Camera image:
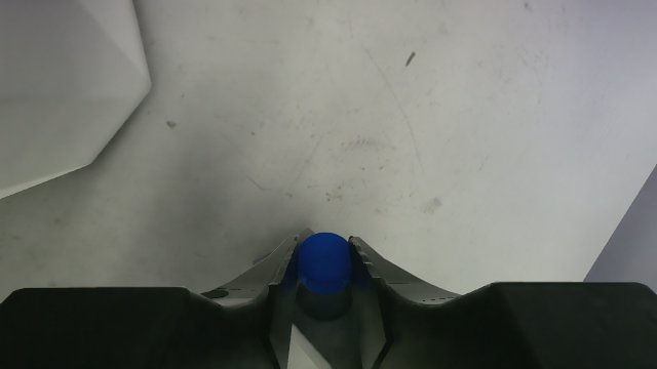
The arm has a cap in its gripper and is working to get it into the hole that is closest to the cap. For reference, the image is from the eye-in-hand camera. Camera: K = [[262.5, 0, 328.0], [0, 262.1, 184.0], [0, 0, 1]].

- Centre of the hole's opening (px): (324, 290)
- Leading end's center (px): (325, 266)
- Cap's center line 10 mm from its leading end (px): (325, 256)
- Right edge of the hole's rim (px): (354, 290)
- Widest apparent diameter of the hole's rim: 60 px
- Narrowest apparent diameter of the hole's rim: 57 px
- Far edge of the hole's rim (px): (325, 263)
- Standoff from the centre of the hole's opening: 12.3 mm
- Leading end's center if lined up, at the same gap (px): (325, 278)
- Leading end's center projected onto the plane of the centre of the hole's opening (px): (324, 278)
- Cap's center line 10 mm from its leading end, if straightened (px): (325, 256)
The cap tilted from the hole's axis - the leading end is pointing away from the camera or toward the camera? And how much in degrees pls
1 degree away
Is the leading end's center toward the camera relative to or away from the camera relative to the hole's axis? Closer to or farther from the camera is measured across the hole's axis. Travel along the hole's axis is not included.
Away
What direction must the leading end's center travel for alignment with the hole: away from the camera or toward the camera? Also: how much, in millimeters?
6.8 mm toward
